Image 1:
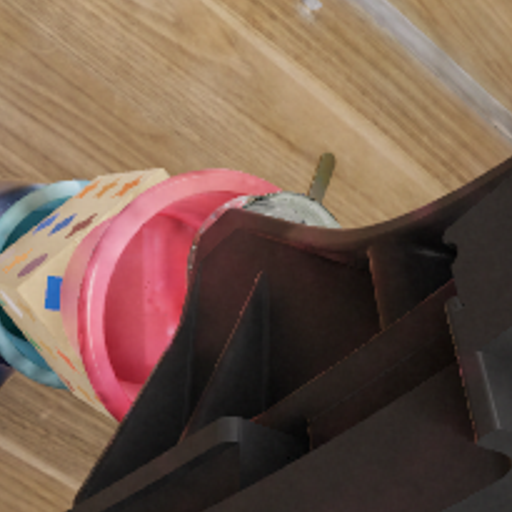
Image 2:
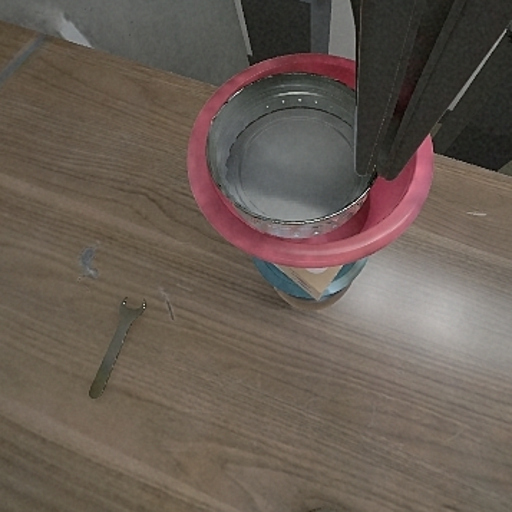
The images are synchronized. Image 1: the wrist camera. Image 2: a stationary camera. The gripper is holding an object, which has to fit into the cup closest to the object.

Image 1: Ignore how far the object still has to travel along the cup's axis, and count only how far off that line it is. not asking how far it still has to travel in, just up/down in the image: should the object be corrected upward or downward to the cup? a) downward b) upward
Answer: a
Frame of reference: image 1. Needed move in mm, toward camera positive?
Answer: 3.8 mm
